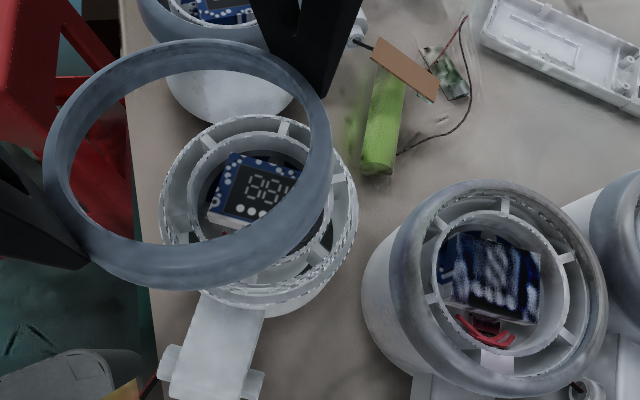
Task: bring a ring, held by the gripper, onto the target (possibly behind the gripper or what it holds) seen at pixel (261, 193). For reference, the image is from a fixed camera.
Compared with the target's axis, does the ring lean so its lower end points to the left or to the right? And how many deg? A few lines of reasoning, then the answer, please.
Lower end at (202, 161)
10 mm back along its center line: (191, 134)
If it were straight, that would be at (194, 139)
The difference has a component of 2.8 px to the left
At about 5.07 px/mm, that's 2.8 / 5.07 = 0.6 mm
Its tail end leans asin(0.6 / 10) = 3° that way, so its lower end points to the right
Answer: Right, 3 degrees
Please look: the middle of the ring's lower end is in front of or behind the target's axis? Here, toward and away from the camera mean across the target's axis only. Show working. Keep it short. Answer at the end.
Lower end at (202, 161), target at (261, 193)
Gap along the axis ≈ 17.8 mm
Pushed straight on, it lands at (211, 190)
Its miss has a component of 11.0 px away from the viewer
Scale that way ≈ 3.41 px/mm
Offset = 11.0 / 3.41 = 3.2 mm
Answer: Behind
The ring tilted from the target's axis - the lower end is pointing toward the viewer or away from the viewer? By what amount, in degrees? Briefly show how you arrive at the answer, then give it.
If it were straight, the ring would be seen about 28° from end-on
It's seen about 36° from end-on
Its tail end leans 36 - 28 = 8° away from the viewer, so its lower end points toward the viewer
Answer: Toward, 8 degrees
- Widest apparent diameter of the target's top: 191 px
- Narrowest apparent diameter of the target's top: 176 px
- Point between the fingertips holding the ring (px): (204, 158)
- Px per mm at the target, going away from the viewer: 3.4
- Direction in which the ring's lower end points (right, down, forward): [-0.04, 0.47, 0.88]
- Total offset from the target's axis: 13.3 mm
